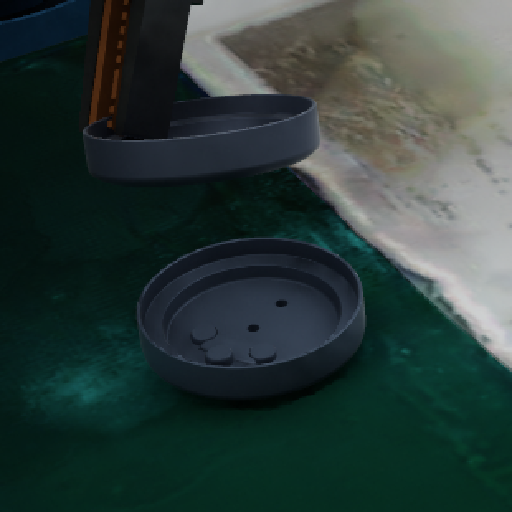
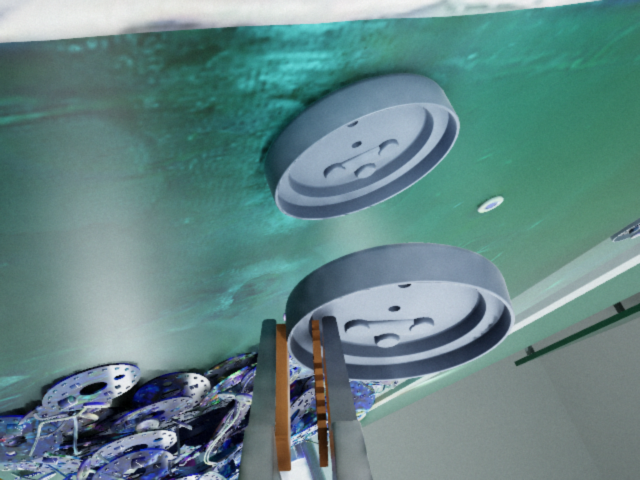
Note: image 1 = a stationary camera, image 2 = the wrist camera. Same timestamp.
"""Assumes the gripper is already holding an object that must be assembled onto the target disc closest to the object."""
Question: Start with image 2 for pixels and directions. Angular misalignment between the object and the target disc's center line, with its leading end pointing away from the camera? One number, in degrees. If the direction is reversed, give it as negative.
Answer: 17
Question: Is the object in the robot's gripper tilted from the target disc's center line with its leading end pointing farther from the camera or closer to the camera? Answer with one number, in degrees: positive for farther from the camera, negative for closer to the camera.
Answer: 17
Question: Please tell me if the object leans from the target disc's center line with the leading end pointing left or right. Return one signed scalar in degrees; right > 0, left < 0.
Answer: 13
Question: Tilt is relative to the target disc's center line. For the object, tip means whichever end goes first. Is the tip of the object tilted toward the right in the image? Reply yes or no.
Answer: yes
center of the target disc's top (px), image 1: (249,300)
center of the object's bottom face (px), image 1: (206,163)
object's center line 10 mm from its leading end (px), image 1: (201,128)
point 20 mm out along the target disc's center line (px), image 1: (242,241)
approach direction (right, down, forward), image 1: [0.04, 0.81, 0.59]
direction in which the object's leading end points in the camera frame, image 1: [0.10, 0.96, 0.26]
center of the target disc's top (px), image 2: (368,169)
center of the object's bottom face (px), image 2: (392,298)
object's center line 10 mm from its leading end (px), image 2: (397,329)
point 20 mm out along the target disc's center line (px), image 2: (393,222)
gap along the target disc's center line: 42.3 mm
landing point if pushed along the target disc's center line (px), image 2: (340,180)
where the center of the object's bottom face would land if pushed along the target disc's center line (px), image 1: (223,289)
